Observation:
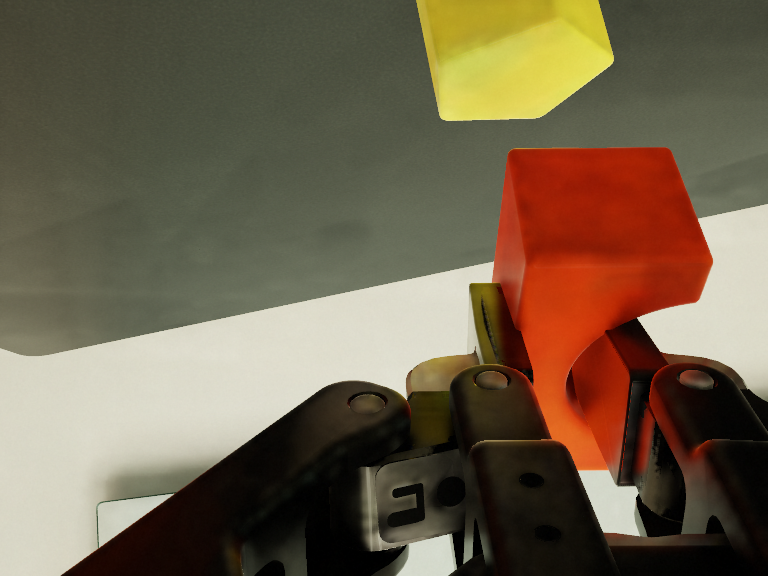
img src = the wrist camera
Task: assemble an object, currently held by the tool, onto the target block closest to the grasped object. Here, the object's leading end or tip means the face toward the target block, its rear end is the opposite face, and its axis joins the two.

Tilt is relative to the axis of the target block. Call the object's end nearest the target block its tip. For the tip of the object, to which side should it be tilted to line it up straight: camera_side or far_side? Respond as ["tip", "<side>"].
["tip", "camera_side"]
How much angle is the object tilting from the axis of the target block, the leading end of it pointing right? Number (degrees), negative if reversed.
0.3
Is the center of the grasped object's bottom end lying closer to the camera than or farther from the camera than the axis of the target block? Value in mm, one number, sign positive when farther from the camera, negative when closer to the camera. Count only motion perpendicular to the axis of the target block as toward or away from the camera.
0
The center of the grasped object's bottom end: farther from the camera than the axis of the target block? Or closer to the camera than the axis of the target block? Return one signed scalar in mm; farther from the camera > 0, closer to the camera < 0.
0
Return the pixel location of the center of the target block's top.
(520, 80)
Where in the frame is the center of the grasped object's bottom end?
(564, 265)
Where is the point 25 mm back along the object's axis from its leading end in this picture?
(585, 362)
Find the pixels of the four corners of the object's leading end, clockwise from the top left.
(507, 145), (672, 144), (609, 360), (480, 361)
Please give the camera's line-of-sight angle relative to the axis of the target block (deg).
60.9°
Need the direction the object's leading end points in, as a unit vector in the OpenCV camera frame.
[-0.01, -0.72, 0.69]
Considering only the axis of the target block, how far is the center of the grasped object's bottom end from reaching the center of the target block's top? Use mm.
44 mm
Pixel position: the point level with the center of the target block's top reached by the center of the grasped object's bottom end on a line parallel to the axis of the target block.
(523, 78)
